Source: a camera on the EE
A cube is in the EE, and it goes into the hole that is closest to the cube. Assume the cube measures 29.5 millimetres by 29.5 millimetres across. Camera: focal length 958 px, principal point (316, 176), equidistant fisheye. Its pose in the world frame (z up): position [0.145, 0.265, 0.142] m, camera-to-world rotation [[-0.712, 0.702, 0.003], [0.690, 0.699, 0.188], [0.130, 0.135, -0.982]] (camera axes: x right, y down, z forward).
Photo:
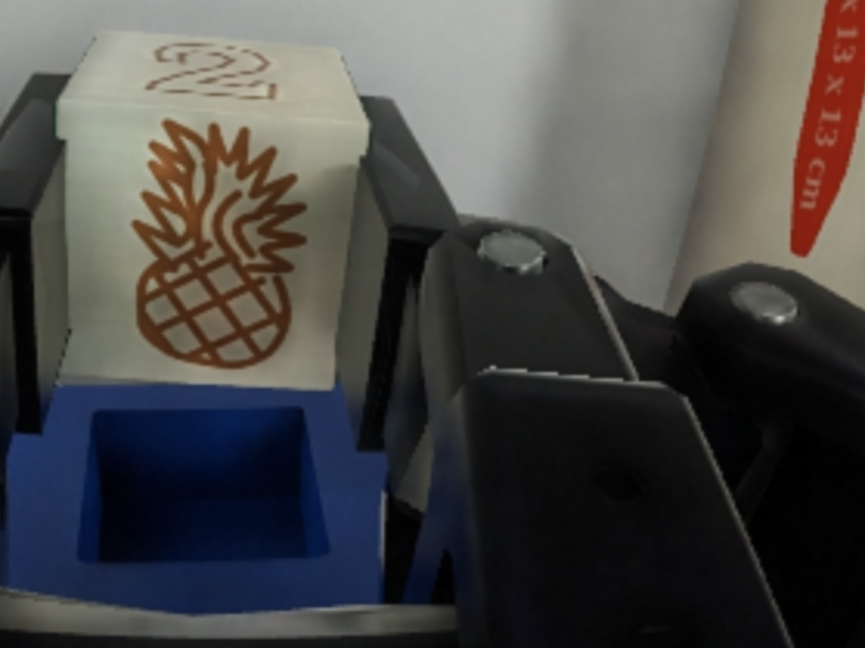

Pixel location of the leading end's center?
(199, 315)

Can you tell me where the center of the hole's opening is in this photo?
(200, 478)

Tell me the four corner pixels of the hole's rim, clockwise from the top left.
(92, 410), (303, 406), (331, 556), (75, 562)

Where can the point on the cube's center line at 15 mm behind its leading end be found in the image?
(207, 196)

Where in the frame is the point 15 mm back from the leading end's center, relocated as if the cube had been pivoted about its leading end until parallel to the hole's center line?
(197, 198)

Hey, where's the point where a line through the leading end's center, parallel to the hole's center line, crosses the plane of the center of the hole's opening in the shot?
(203, 479)

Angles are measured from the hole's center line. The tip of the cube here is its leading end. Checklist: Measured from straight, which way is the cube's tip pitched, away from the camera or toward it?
The tip is pitched 2° toward the camera.

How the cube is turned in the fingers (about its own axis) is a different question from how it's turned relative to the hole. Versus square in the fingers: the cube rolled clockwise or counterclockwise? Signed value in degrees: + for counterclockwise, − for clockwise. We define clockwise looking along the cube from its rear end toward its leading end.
-1

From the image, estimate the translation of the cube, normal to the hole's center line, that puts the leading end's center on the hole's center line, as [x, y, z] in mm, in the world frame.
[0.2, -0.3, -0.1]

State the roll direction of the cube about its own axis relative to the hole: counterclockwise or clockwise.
Clockwise

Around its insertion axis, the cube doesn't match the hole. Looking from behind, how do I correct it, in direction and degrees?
Counter-clockwise by 3°

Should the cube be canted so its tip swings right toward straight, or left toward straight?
Right

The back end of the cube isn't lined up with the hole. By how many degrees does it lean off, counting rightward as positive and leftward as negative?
+4°

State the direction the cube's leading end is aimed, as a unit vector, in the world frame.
[0.73, 0.64, -0.24]

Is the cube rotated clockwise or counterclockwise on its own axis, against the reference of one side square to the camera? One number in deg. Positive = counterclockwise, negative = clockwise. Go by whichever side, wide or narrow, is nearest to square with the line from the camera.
0
